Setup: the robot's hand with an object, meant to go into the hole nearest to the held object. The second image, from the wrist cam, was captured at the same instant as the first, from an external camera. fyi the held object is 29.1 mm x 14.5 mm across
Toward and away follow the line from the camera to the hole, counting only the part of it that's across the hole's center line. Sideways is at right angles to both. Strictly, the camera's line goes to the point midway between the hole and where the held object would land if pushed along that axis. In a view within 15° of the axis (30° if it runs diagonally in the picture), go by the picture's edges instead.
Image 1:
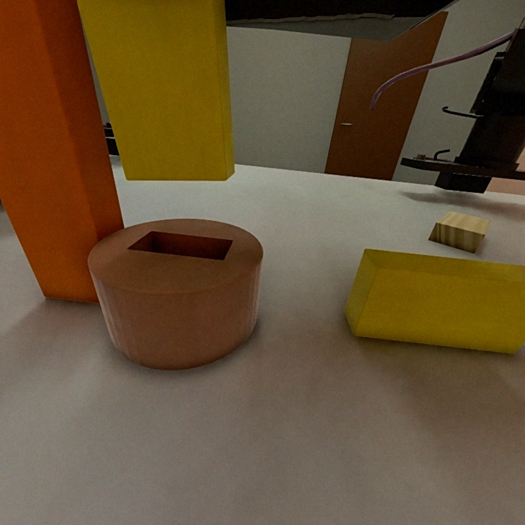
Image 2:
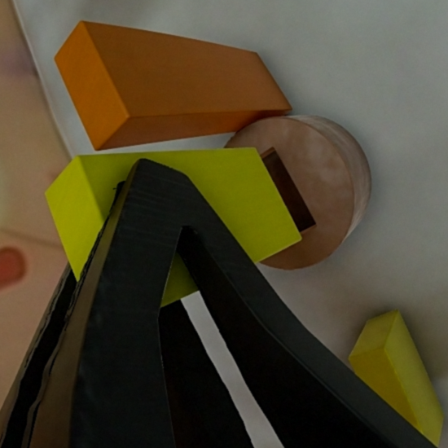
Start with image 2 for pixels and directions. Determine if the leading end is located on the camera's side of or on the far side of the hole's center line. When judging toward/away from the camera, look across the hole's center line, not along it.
Camera's side
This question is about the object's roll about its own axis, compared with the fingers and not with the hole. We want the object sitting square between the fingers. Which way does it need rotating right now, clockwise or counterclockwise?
It needs rotating counterclockwise, by 6°.
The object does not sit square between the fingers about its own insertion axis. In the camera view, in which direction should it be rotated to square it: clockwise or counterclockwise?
Counterclockwise
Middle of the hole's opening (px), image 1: (184, 244)
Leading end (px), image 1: (184, 177)
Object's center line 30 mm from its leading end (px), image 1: (164, 48)
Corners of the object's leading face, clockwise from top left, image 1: (125, 181), (149, 173), (235, 173), (227, 181)
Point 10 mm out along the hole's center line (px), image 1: (181, 215)
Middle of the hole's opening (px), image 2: (277, 196)
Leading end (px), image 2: (260, 203)
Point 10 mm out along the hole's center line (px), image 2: (264, 202)
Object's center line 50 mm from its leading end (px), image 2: (125, 238)
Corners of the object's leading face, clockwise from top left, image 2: (220, 171), (255, 146), (303, 238), (263, 258)
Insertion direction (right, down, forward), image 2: [0.60, -0.15, 0.78]
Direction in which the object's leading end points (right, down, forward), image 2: [0.64, -0.07, 0.76]
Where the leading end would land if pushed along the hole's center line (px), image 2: (288, 189)
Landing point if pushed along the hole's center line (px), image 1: (188, 238)
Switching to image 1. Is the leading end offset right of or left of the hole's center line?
Right
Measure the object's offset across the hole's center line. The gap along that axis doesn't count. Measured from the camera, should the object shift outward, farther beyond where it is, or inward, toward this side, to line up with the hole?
Inward
